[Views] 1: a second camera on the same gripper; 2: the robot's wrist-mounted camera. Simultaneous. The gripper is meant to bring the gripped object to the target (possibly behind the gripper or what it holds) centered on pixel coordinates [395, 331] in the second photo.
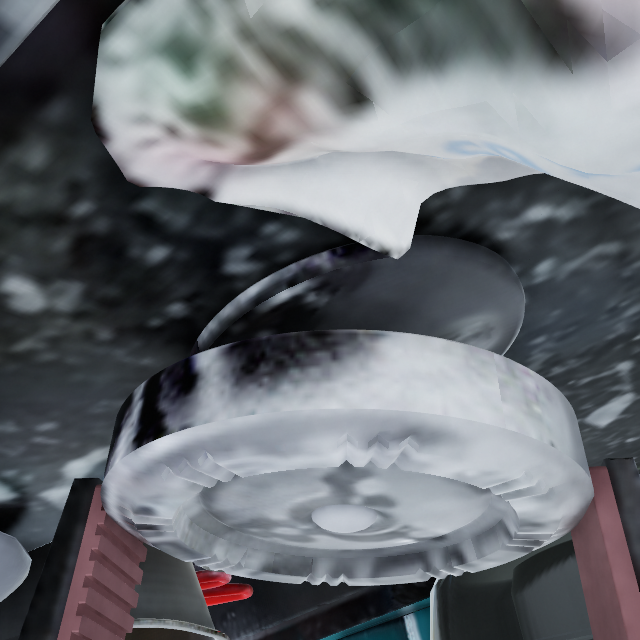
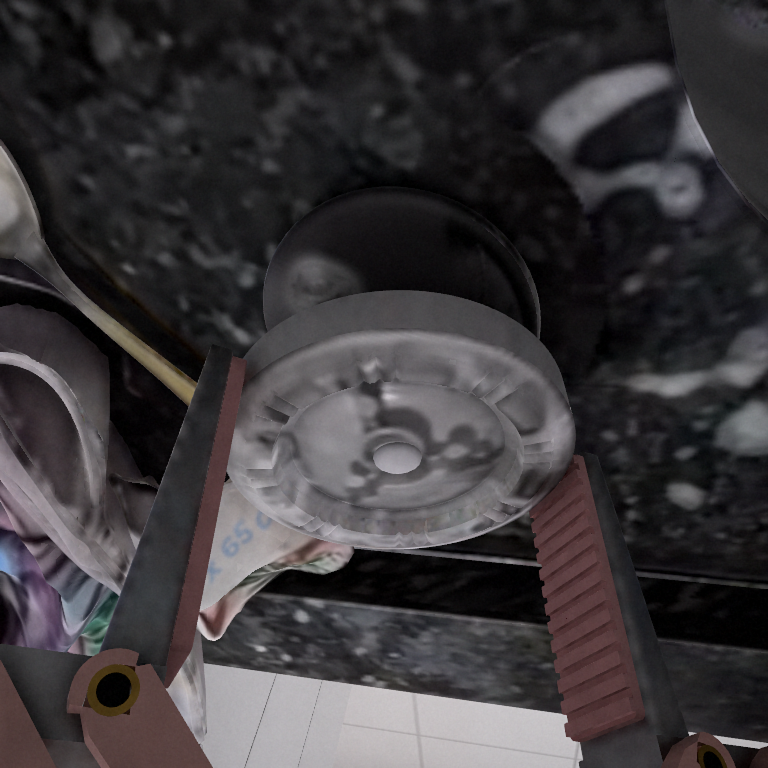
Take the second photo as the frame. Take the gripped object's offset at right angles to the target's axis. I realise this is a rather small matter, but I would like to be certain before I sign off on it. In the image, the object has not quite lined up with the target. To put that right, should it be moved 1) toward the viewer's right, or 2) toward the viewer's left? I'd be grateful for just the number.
2
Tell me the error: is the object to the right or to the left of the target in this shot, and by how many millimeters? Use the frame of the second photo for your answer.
To the right, 6.5 millimeters
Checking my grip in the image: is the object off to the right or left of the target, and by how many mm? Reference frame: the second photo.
Right, 6.5 mm
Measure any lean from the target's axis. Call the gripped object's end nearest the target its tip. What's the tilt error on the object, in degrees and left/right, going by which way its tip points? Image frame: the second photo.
13° left
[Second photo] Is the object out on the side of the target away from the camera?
Yes
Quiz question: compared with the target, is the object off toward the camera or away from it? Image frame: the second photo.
Away from it
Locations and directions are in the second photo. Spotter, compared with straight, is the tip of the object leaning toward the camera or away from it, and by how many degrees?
Toward the camera, 7°
